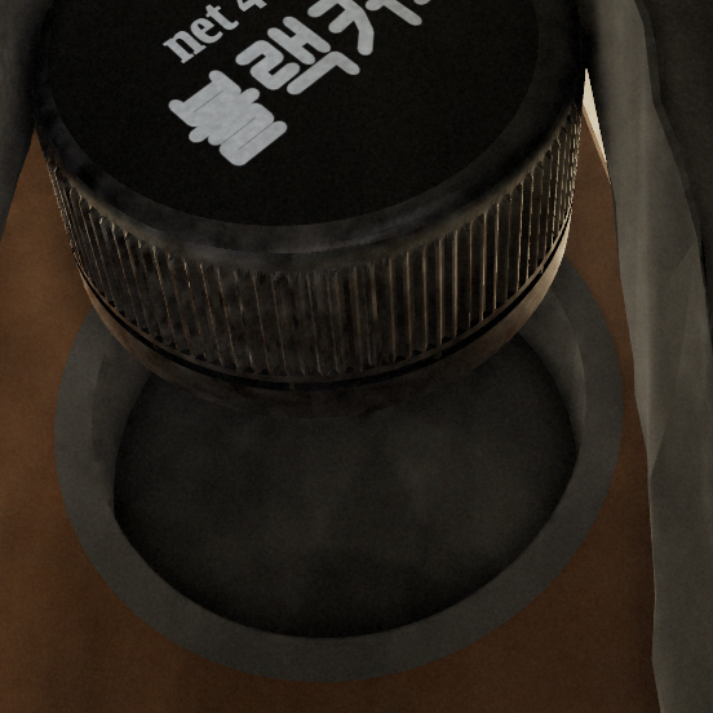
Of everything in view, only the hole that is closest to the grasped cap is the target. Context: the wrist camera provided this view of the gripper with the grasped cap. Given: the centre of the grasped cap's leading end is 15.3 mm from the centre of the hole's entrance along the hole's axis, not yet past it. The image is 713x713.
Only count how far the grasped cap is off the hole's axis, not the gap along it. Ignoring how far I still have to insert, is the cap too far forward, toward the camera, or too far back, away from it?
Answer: It's too far back.
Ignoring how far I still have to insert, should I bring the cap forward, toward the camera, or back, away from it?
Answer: I should bring it forward.
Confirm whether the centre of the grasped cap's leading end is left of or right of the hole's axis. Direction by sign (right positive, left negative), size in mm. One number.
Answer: 0.0
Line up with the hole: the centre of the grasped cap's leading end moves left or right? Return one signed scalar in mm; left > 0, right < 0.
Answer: 0.0
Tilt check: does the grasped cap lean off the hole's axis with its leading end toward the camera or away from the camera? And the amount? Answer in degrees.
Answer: away, 1 deg
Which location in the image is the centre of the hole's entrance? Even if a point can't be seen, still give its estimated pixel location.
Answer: (339, 385)
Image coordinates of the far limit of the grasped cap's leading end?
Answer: (307, 21)
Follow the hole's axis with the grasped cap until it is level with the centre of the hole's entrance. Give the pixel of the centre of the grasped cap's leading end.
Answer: (332, 307)
